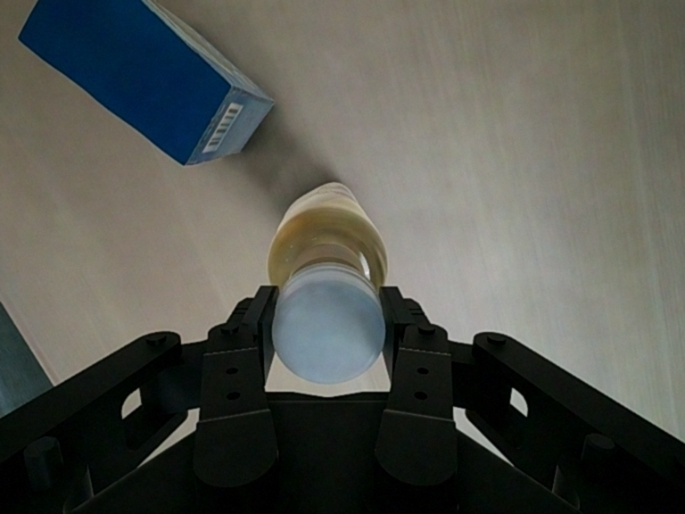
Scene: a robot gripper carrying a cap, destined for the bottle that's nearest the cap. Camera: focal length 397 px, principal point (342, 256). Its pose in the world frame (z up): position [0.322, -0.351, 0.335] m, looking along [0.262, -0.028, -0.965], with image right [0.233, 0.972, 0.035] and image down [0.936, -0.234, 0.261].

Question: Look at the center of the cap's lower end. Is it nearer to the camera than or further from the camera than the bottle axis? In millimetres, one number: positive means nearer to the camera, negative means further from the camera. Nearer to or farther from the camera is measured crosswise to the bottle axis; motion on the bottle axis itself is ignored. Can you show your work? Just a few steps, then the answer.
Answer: Leading end at (328, 312), bottle at (327, 298)
Gap along the axis ≈ 9.2 mm
Pushed straight on, it lands at (328, 303)
Its miss has a component of 5.3 px further from the camera
Scale that way ≈ 2.27 px/mm
Offset = 5.3 / 2.27 = 2.3 mm
So: -2.3
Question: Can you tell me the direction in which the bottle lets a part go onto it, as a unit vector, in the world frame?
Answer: [0.00, 0.00, -1.00]
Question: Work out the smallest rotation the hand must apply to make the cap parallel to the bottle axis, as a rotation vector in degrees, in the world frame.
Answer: [0, -2, 0]
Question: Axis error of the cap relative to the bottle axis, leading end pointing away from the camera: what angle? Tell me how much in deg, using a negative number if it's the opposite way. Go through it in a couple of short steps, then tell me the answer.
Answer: Leading end at (328, 312)
20 mm back along its center line: (328, 336)
If it were straight, that would be at (328, 335)
The difference has a component of 1.5 px further from the camera
At about 2.66 px/mm, that's 1.5 / 2.66 = 0.6 mm
Its tail end leans asin(0.6 / 20) = 2° that way, so its leading end points nearer to the camera
So: -2
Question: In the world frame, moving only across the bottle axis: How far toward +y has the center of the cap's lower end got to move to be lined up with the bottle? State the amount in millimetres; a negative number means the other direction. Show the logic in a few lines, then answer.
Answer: Move to the right ≈ -0.3 mm, along [0.24, 0.97, 0.00]
Move further from the camera ≈ -2.3 mm, along [0.97, -0.24, 0.00]
y: -0.3 × 0.97 + -2.3 × -0.24 = 0.3 mm
So: 0.3
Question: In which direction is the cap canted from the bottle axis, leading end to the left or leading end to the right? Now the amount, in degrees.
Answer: 0 degrees
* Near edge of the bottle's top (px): (327, 256)
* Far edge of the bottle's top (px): (328, 337)
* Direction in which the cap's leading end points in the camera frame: [-0.04, -0.29, 0.96]
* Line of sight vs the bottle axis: 21 degrees
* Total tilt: 2 degrees
